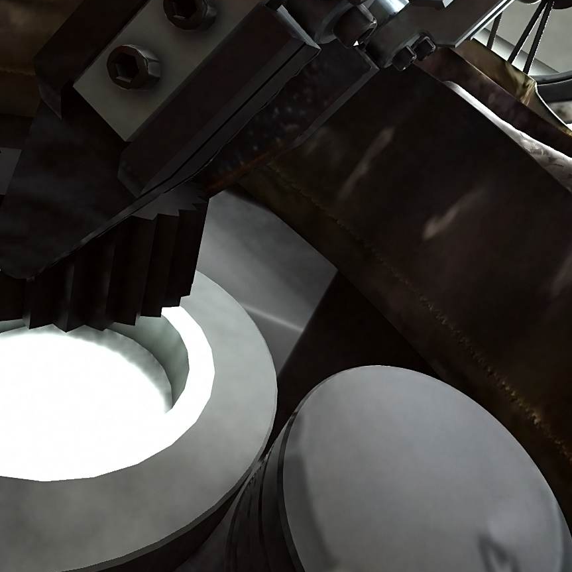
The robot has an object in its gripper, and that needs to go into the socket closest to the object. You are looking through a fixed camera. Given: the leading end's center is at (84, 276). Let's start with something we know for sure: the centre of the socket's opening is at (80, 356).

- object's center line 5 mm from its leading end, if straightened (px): (91, 256)
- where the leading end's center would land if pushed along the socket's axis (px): (62, 339)
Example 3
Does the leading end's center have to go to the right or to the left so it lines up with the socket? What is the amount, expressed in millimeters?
4 mm right
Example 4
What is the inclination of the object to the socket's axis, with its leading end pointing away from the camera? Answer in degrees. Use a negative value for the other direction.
-11
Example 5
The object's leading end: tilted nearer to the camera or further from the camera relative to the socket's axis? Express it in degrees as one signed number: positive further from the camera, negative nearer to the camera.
-11
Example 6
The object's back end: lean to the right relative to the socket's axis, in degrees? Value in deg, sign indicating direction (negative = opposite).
-9
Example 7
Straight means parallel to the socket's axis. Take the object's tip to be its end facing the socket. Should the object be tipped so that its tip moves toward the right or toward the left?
Its tip should move toward the left.
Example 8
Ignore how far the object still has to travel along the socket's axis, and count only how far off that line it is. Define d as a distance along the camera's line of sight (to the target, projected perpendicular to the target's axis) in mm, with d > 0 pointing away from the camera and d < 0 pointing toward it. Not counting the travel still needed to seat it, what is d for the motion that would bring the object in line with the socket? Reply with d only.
-4
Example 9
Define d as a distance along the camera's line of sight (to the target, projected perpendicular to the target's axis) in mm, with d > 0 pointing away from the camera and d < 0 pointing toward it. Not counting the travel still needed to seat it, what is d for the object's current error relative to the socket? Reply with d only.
4
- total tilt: 15°
